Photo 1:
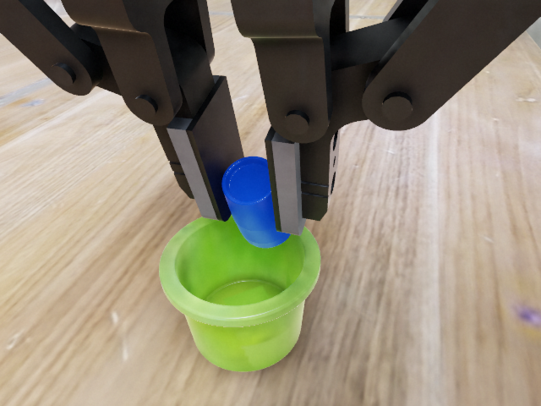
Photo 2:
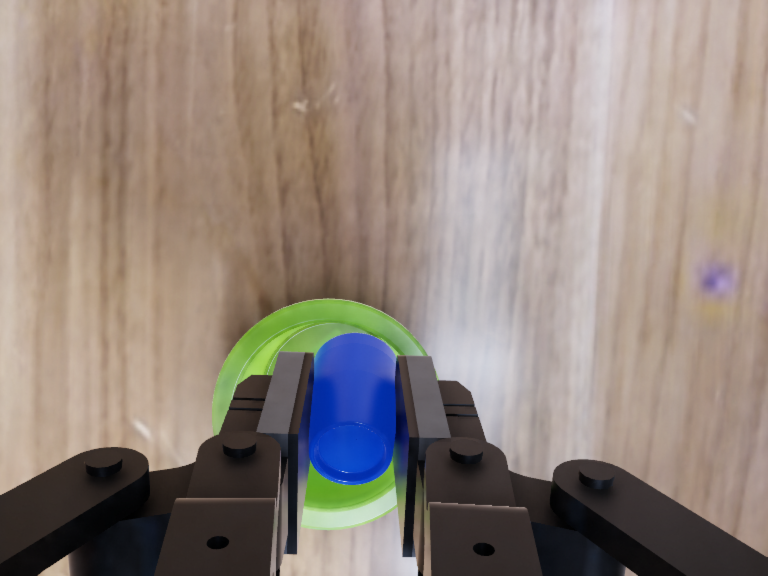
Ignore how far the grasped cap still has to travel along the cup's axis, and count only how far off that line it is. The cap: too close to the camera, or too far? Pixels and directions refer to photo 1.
Too far
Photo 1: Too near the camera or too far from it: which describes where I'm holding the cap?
Too far from it.
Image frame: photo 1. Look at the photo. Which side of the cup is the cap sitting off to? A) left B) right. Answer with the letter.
B
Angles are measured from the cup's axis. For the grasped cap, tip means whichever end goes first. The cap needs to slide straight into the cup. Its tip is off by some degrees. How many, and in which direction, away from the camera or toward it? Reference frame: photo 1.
25 degrees, away from the camera.
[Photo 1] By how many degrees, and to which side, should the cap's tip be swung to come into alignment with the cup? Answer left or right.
11 degrees, left
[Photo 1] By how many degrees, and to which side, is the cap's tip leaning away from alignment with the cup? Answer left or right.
11 degrees, right
